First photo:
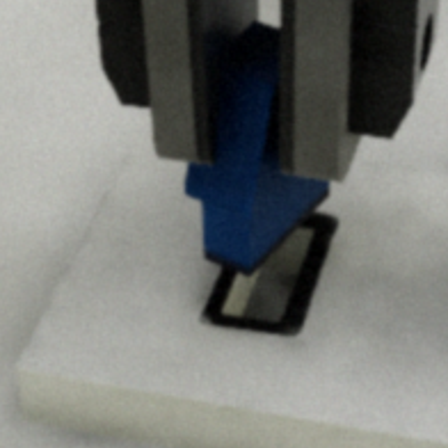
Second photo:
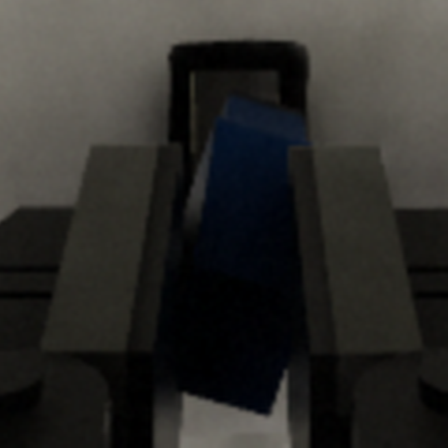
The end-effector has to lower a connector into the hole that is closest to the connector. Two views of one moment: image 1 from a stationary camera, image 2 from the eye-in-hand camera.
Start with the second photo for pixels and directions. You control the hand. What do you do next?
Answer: Turn the connector 18° counterclockwise, as seen from its rear end. Then slide it straight in.
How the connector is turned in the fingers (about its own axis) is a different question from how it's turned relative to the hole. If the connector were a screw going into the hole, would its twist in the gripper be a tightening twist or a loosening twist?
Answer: It would be a tightening twist of 18 degrees.
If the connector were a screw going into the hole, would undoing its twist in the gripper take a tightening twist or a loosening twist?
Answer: It would take a loosening twist of 18 degrees.
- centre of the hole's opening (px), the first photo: (269, 268)
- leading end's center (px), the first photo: (267, 226)
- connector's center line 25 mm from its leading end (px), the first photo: (264, 57)
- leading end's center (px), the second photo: (232, 197)
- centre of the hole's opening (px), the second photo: (235, 176)
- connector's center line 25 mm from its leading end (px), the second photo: (231, 337)
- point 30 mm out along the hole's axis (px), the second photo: (231, 327)
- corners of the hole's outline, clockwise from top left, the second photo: (189, 69), (279, 68), (280, 280), (193, 281)
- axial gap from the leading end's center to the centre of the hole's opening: 6 mm
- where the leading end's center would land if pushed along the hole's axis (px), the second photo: (233, 170)
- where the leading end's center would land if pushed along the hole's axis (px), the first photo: (268, 265)
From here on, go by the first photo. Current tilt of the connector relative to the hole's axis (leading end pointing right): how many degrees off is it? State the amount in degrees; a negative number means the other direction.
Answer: 0
